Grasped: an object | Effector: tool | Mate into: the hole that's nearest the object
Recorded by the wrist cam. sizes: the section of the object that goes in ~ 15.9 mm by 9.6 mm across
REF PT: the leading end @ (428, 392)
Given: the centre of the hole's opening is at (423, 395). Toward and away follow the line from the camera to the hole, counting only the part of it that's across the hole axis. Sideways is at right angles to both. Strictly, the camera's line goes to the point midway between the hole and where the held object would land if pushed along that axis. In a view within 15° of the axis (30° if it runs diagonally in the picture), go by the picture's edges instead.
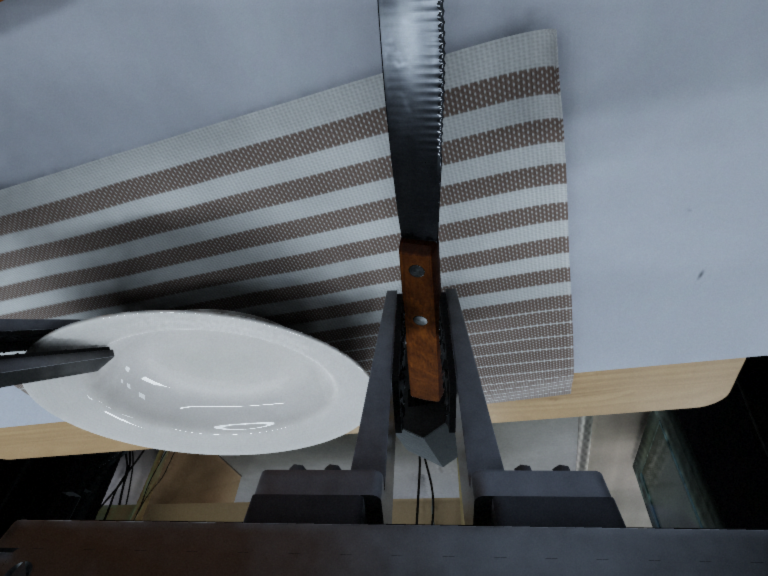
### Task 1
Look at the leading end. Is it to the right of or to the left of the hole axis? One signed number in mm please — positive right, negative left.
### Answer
+2.8
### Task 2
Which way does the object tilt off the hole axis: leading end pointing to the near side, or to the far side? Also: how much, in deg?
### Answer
far side, 7°
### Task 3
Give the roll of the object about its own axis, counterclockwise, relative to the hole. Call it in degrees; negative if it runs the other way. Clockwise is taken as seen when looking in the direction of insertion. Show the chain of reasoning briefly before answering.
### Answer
Across its leading end, its midline runs from (413, 389) to (443, 395)
Matched to the hole, that would run from (412, 392) to (443, 392)
So it's rolled about 12° clockwise
Answer: -12
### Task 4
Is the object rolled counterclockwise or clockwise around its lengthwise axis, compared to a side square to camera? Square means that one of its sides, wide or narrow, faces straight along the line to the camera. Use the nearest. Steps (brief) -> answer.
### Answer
Across its leading end, its midline runs from (413, 389) to (443, 395)
Square to the camera, that would run from (412, 393) to (443, 392)
So it's rolled about 14° clockwise
Answer: clockwise
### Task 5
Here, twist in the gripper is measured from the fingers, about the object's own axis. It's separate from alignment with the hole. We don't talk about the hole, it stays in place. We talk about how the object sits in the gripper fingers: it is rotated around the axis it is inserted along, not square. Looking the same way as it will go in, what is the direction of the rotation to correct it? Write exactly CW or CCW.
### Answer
CCW
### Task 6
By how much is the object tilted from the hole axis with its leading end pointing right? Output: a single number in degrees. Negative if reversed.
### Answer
-14
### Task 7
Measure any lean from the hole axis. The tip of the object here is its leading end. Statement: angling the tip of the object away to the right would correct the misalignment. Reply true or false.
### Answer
true
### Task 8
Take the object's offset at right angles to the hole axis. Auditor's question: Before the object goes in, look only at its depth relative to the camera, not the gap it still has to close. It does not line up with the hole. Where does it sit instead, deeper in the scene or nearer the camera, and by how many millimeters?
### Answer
Nearer the camera, 3.4 mm
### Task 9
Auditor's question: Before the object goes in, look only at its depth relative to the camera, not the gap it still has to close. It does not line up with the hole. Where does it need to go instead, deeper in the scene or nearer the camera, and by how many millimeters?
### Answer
Deeper in the scene, 3.4 mm
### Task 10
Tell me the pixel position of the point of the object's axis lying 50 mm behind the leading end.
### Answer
(424, 328)
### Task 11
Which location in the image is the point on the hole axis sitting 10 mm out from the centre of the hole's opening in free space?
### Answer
(417, 385)
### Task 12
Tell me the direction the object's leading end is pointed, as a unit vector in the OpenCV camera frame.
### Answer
[0.10, 0.70, 0.71]
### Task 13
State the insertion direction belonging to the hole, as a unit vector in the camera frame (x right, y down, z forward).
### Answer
[0.36, 0.67, 0.65]
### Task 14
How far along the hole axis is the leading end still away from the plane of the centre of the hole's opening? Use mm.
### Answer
5.0 mm
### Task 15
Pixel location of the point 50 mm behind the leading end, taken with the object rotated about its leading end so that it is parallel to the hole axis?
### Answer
(393, 331)
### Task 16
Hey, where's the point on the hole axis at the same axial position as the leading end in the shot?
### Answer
(420, 390)
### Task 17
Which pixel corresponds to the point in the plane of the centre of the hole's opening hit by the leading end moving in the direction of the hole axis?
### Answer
(431, 397)
